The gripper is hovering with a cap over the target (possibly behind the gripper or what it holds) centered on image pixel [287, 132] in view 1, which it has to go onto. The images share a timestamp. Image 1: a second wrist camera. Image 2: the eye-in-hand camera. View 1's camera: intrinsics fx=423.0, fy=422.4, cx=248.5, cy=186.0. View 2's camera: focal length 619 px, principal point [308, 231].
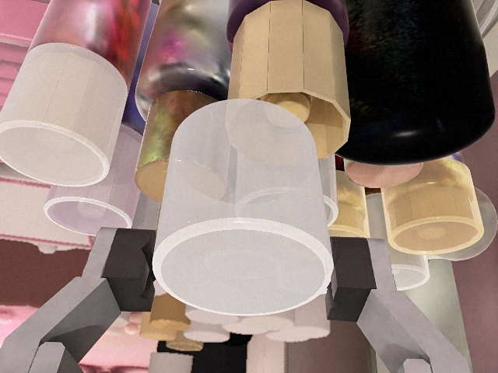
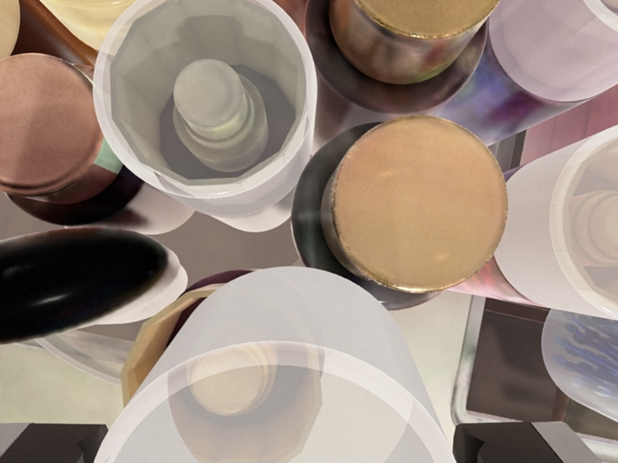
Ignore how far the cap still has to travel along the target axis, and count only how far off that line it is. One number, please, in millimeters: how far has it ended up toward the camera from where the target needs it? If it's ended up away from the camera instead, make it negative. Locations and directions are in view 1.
-2.0 mm
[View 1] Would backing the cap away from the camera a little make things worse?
Yes
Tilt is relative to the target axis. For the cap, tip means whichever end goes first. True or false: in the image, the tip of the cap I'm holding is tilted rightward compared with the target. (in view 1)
False
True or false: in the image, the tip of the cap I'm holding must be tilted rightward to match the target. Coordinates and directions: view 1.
True
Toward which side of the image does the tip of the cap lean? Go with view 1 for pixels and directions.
Left
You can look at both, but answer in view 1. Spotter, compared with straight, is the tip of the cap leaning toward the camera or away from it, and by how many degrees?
Away from the camera, 11°
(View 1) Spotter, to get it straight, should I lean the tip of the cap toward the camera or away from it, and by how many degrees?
Toward the camera, 11°
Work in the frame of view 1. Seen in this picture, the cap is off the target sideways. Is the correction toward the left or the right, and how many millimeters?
Toward the right, 14.6 mm
